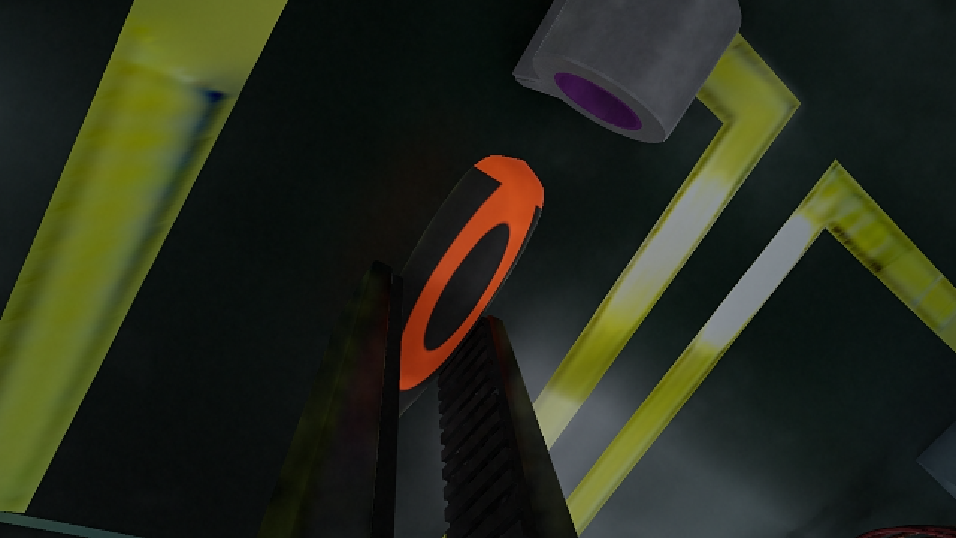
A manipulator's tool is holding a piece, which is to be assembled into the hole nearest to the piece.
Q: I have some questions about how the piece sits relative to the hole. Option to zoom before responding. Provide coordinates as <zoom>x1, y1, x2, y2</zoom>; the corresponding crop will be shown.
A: <zoom>290, 0, 810, 520</zoom>
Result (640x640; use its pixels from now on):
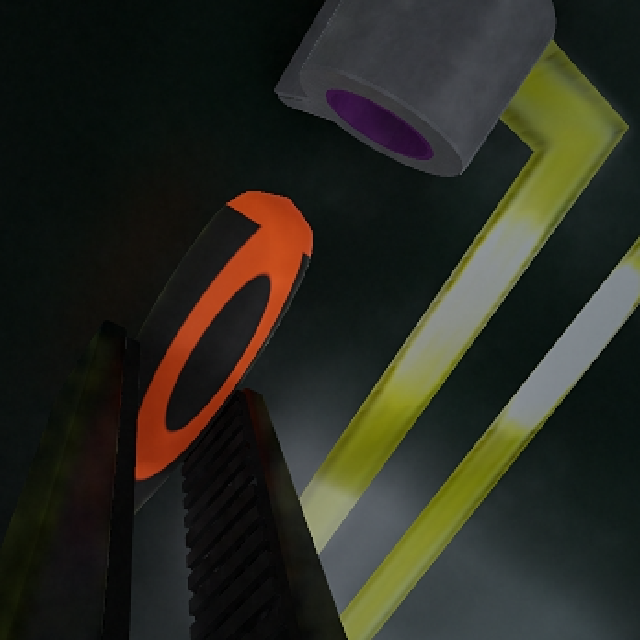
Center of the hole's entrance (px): [378, 126]
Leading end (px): [288, 198]
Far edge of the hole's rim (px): [369, 137]
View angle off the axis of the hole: 76°
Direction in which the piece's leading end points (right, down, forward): [0.52, -0.83, -0.17]
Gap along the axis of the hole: 22.8 mm
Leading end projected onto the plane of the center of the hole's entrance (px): [358, 84]

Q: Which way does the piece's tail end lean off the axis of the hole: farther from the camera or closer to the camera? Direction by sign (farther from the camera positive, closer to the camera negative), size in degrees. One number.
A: 0

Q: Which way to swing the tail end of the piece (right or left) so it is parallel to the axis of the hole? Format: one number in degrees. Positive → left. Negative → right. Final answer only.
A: 0

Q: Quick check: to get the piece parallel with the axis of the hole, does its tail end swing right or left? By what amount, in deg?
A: 0°

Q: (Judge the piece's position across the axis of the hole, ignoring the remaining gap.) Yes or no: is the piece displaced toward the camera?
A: Yes

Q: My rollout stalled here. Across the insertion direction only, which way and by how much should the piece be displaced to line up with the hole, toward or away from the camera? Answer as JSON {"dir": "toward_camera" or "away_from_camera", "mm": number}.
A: {"dir": "away_from_camera", "mm": 16.2}
